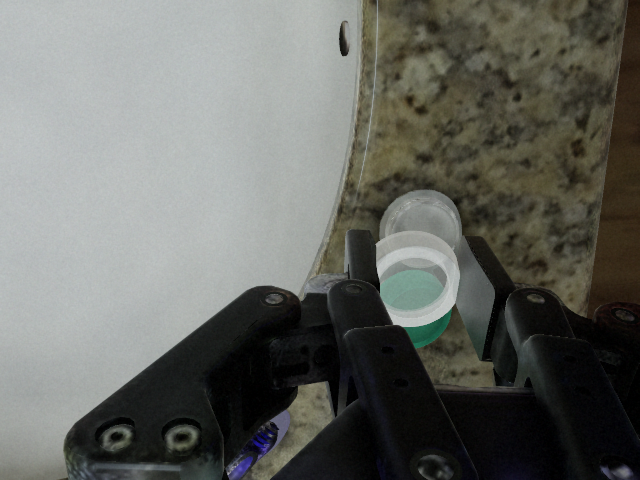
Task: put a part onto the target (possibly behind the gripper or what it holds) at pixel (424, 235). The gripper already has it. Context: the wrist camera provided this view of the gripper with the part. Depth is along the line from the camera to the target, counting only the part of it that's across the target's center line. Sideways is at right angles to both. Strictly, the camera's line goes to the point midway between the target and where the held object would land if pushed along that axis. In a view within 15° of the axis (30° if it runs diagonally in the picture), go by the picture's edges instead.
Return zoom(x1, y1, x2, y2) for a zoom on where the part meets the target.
zoom(270, 160, 490, 380)
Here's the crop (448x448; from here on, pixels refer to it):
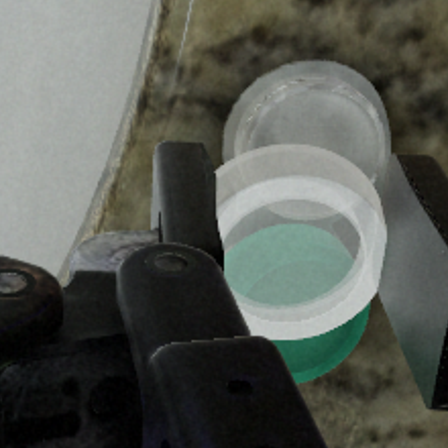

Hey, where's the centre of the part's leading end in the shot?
(282, 232)

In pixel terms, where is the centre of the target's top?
(314, 154)

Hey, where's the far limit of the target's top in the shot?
(347, 210)

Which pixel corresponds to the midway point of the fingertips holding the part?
(289, 201)

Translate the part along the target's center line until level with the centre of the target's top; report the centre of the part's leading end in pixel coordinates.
(246, 163)

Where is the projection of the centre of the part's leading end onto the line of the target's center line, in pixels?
(360, 221)

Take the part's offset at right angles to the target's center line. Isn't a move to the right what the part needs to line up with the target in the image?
Yes

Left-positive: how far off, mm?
11.4 mm

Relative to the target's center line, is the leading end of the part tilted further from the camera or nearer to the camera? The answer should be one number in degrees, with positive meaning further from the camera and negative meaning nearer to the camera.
-2

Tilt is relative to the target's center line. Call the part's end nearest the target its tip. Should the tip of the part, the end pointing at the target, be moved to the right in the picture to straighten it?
No
